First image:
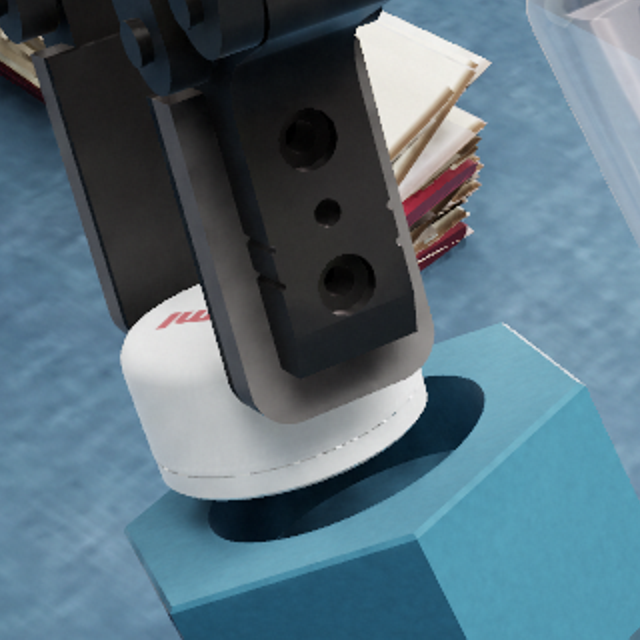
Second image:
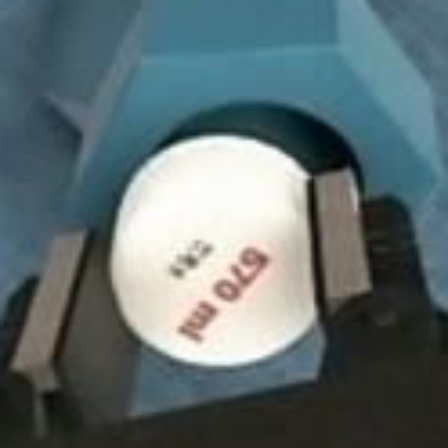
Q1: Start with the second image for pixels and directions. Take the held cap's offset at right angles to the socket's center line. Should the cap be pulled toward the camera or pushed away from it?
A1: pulled

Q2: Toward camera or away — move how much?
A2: 4.5 mm toward the camera.

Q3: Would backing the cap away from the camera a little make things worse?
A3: Yes

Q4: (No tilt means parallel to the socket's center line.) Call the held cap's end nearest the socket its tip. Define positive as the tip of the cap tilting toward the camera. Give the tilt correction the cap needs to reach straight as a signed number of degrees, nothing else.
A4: 8

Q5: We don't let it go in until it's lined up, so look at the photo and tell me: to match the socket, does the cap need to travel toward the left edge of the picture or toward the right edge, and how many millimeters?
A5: Toward the right edge, 4.7 mm

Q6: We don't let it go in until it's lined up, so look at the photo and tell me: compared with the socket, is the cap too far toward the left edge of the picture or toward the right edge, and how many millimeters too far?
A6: Toward the left edge, 4.7 mm
